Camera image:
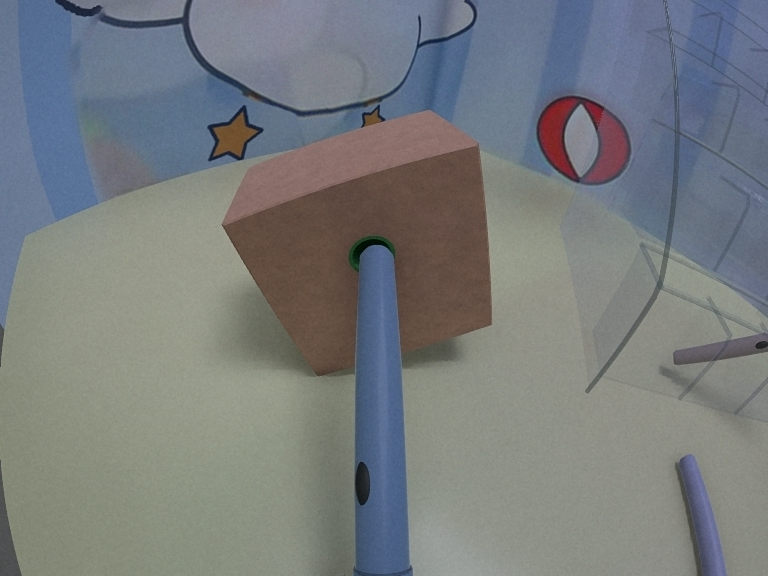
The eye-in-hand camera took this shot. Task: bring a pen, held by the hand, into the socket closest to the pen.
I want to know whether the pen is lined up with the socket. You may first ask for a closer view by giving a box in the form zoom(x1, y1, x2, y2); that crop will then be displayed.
zoom(280, 130, 520, 370)
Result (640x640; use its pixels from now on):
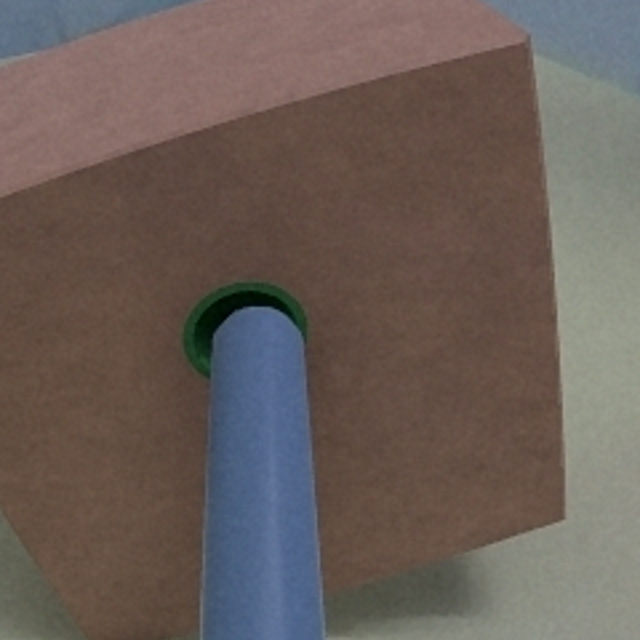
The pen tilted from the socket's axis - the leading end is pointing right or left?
right
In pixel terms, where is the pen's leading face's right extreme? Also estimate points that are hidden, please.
x=299, y=323
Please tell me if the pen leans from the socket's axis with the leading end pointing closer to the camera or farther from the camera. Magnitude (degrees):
closer, 18°
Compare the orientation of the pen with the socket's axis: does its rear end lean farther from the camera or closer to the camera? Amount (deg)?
farther, 18°
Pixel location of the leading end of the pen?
x=257, y=327
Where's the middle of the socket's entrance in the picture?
x=245, y=336
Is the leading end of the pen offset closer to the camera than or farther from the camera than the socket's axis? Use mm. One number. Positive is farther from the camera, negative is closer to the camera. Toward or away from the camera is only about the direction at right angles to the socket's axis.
-8.0
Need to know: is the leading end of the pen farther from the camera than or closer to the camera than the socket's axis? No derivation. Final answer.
closer
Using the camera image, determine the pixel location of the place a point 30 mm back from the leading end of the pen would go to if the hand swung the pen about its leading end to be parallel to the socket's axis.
x=309, y=517
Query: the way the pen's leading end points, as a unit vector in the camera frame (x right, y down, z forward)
[-0.02, -0.86, 0.52]
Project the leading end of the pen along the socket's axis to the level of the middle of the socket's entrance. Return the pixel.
x=245, y=280
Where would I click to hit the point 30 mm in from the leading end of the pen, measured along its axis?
x=261, y=579
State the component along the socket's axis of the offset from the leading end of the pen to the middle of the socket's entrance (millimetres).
10.3 mm
